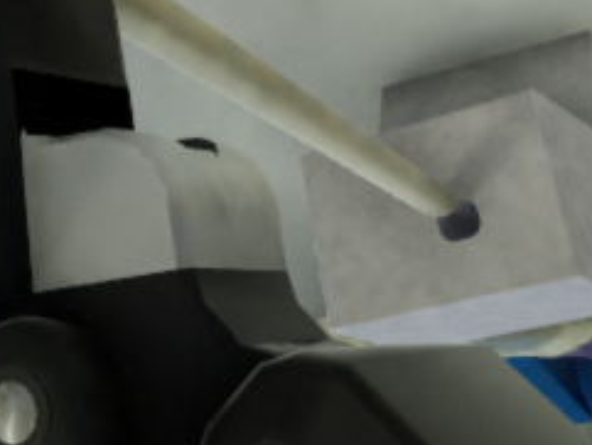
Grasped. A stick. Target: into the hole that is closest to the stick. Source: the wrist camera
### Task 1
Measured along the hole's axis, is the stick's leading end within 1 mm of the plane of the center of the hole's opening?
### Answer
yes
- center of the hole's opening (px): [458, 220]
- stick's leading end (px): [444, 205]
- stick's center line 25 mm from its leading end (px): [367, 157]
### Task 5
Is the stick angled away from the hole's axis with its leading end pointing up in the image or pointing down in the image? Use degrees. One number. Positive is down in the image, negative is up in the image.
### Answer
3
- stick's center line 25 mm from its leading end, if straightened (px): [359, 166]
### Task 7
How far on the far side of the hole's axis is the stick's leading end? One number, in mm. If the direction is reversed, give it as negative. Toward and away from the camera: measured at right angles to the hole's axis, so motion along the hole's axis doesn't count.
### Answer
3
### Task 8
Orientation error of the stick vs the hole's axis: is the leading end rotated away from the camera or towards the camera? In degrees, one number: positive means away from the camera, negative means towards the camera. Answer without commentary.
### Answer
1
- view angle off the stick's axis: 25°
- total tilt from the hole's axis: 3°
